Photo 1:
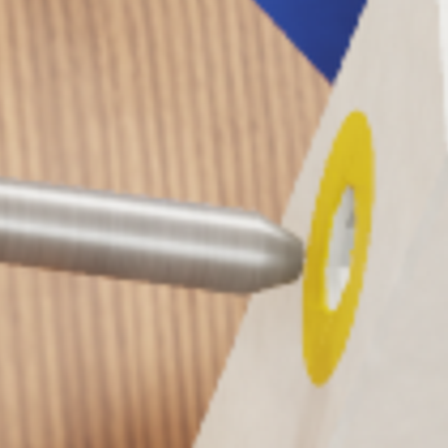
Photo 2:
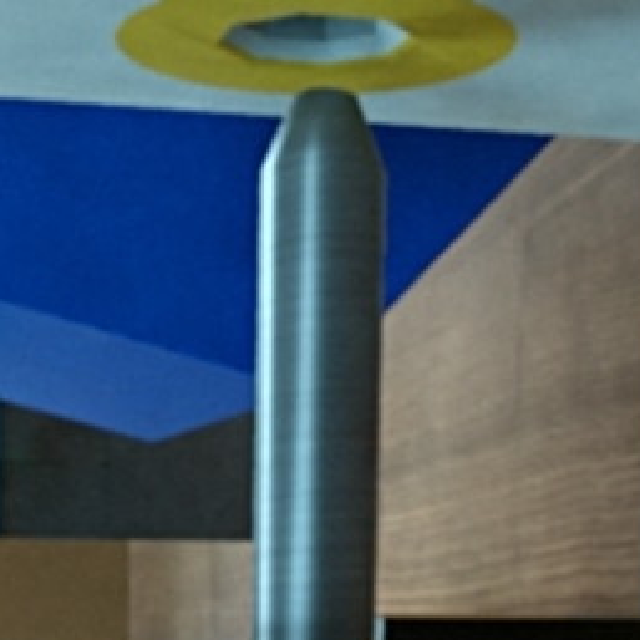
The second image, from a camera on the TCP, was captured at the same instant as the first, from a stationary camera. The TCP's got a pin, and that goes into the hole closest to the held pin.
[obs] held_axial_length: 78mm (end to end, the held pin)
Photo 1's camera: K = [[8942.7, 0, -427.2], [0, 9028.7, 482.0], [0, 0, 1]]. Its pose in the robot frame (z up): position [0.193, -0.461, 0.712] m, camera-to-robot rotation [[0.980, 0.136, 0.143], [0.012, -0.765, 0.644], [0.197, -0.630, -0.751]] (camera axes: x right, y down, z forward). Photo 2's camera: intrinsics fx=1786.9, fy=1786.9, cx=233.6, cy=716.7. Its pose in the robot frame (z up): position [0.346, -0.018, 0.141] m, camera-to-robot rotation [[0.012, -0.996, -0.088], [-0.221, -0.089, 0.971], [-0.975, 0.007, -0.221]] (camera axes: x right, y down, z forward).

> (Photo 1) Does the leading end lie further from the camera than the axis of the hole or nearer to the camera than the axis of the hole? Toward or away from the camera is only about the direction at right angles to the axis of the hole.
nearer
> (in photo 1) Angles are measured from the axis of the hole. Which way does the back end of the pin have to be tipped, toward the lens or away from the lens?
Away from the lens
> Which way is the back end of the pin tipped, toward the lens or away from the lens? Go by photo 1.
Toward the lens
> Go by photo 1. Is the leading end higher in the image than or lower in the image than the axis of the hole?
lower
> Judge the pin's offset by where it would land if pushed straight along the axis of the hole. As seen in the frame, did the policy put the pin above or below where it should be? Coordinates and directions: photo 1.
Below
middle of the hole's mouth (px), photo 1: x=337, y=247
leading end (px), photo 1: x=300, y=260
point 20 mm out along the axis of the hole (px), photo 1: x=130, y=217
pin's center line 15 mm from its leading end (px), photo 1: x=145, y=239
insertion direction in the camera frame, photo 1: [0.98, 0.14, 0.14]
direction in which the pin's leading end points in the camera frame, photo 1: [0.98, 0.12, 0.17]
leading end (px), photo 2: x=325, y=94
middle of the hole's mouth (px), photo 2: x=315, y=43
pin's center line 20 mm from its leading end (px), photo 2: x=318, y=410
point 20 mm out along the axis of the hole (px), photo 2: x=310, y=357
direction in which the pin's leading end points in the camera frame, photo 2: [0.02, -1.00, -0.06]
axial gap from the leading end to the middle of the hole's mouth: 3.7 mm
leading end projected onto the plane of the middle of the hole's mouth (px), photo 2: x=326, y=34
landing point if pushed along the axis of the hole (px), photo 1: x=338, y=265
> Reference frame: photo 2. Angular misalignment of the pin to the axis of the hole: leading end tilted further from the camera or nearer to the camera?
further
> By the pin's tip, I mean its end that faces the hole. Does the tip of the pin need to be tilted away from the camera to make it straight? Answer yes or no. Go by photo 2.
no
